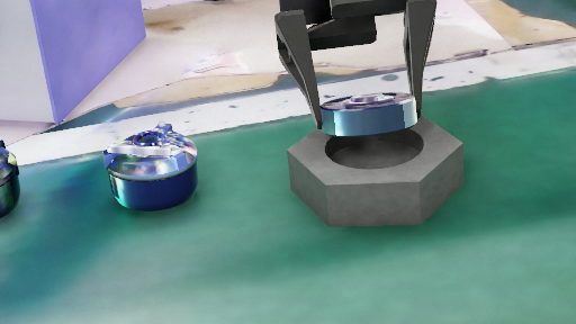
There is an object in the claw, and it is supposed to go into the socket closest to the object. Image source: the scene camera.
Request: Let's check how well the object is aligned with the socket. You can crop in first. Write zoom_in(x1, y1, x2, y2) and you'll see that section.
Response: zoom_in(280, 30, 460, 210)
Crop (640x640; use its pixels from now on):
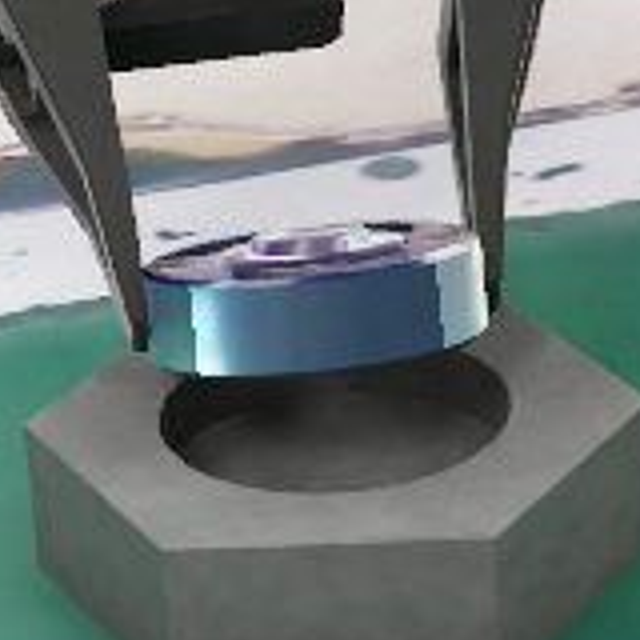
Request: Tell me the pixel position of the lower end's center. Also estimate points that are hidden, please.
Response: (318, 347)
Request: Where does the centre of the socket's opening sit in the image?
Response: (334, 410)
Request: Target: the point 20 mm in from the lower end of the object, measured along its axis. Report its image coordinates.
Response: (308, 245)
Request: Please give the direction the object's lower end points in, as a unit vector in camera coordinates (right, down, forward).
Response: [0.11, 0.97, 0.20]
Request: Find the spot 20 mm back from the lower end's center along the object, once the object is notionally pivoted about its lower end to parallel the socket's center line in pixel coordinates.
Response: (312, 253)
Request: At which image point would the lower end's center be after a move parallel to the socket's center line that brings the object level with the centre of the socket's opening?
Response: (321, 394)
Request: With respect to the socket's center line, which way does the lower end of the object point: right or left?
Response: right
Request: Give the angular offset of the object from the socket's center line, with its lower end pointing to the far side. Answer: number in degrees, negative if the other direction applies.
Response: -16
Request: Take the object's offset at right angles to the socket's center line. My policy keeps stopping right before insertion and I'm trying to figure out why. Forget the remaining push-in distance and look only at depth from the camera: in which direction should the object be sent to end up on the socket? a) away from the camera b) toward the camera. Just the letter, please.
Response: b
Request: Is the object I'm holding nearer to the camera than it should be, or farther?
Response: It's farther than it should be.
